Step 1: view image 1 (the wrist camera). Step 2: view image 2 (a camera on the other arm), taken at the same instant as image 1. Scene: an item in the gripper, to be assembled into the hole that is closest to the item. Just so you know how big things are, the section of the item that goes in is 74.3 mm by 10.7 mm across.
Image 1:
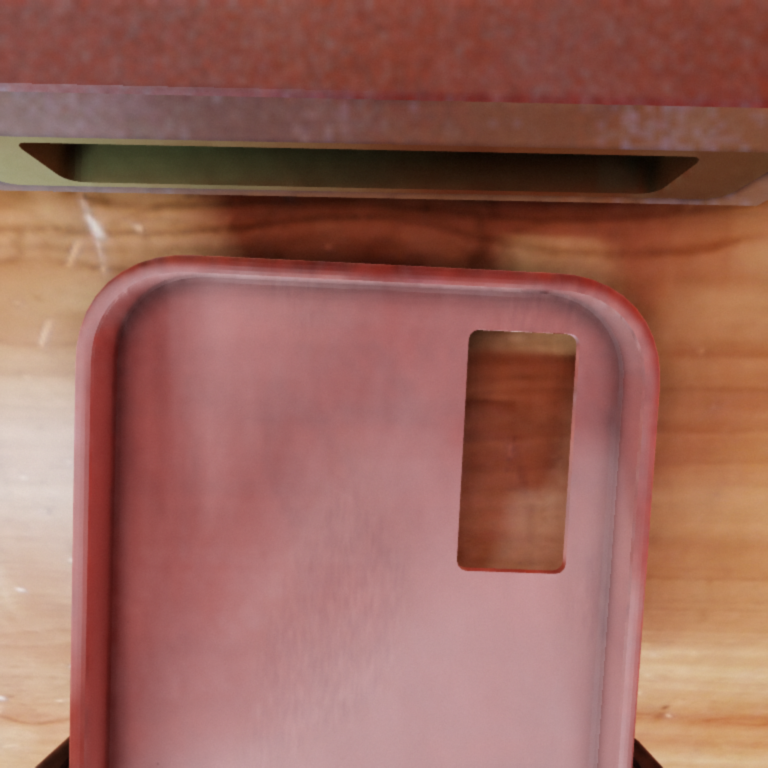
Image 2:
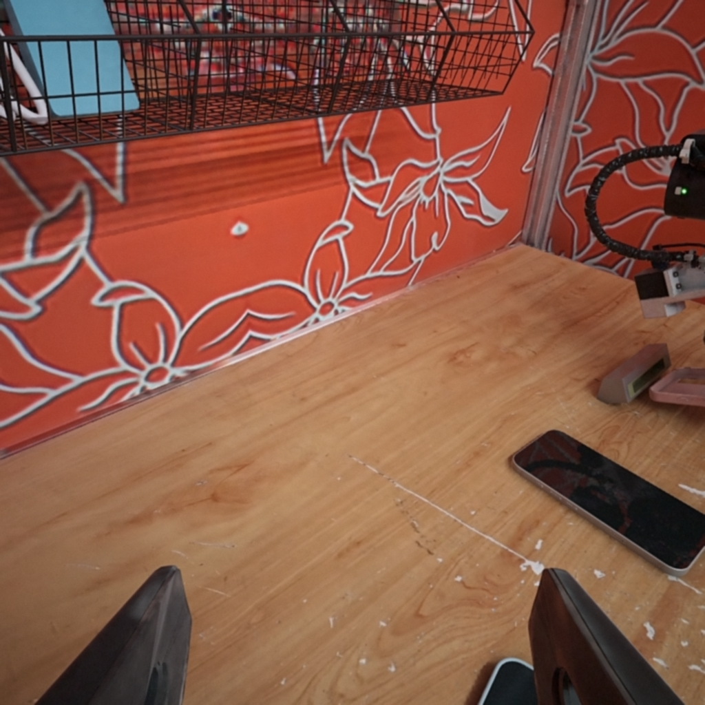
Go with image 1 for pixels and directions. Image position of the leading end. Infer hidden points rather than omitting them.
[376, 268]
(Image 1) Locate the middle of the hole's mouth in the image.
[361, 170]
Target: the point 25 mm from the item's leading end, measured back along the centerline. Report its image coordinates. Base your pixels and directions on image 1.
[368, 453]
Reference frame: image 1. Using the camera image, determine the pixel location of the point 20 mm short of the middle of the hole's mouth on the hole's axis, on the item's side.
[358, 339]
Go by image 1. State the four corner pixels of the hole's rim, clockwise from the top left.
[12, 142], [705, 156], [655, 194], [67, 181]
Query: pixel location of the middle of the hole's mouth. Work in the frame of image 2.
[649, 374]
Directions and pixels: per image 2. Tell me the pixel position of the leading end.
[661, 382]
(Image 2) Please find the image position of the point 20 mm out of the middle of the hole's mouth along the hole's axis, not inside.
[669, 374]
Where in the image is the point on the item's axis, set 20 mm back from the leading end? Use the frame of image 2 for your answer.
[682, 384]
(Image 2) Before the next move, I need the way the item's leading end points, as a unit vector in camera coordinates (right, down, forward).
[-0.61, -0.04, 0.79]
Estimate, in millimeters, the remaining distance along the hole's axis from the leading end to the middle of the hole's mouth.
9.3 mm
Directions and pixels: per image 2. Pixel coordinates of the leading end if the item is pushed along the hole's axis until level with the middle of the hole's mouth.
[651, 383]
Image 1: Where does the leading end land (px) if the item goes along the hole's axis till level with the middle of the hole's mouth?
[377, 199]
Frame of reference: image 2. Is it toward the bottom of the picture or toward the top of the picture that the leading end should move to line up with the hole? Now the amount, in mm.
8.4 mm up
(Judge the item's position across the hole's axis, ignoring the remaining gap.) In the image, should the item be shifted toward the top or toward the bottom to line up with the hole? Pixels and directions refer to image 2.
Toward the top
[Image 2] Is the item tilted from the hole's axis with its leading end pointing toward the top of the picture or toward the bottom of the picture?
Up
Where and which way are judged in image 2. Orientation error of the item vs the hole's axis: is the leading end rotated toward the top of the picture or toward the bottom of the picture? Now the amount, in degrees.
5° up
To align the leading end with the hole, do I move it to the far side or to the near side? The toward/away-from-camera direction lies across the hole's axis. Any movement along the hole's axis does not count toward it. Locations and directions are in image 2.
Near side
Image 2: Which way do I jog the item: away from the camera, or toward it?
toward
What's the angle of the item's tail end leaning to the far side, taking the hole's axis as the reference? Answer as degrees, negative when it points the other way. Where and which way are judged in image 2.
0
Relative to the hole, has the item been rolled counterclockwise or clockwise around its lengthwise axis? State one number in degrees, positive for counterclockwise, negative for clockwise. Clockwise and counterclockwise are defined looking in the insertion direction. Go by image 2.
-1
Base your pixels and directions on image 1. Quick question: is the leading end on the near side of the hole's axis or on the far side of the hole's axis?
Far side
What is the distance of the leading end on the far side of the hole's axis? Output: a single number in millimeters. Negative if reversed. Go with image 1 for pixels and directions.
+9.6
